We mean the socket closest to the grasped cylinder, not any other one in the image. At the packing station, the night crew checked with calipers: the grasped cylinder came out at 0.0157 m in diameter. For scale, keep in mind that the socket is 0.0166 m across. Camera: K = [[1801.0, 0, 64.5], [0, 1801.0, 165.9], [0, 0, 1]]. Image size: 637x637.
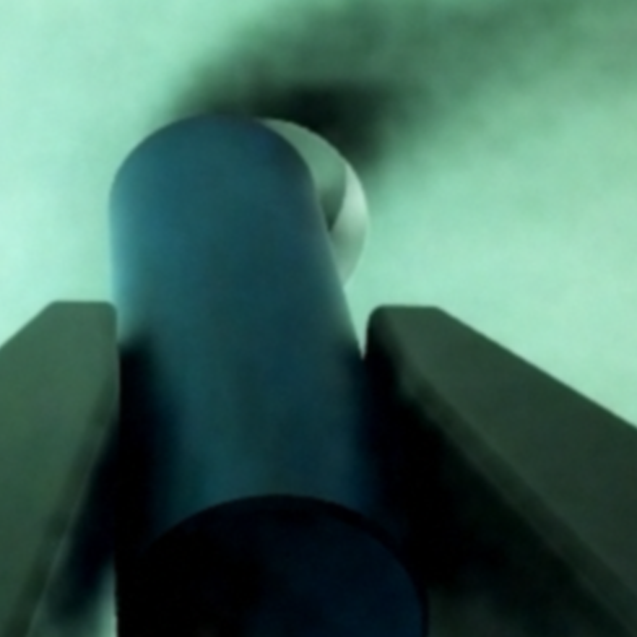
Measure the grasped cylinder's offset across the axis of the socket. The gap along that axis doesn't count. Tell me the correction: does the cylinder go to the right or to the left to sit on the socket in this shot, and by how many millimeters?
To the right, 3.1 millimeters
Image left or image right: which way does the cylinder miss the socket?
Image left
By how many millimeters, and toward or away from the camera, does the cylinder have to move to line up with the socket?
3.0 mm away from the camera.
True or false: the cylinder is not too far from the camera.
True
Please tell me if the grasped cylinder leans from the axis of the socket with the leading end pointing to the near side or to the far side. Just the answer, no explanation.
Near side
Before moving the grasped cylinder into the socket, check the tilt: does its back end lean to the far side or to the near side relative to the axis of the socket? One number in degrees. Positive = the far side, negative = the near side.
10
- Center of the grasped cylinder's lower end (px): (212, 208)
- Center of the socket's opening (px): (256, 225)
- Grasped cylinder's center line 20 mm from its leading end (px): (231, 342)
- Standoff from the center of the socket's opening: 4.1 mm
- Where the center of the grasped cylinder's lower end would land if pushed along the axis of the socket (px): (210, 194)
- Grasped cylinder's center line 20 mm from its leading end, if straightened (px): (223, 293)
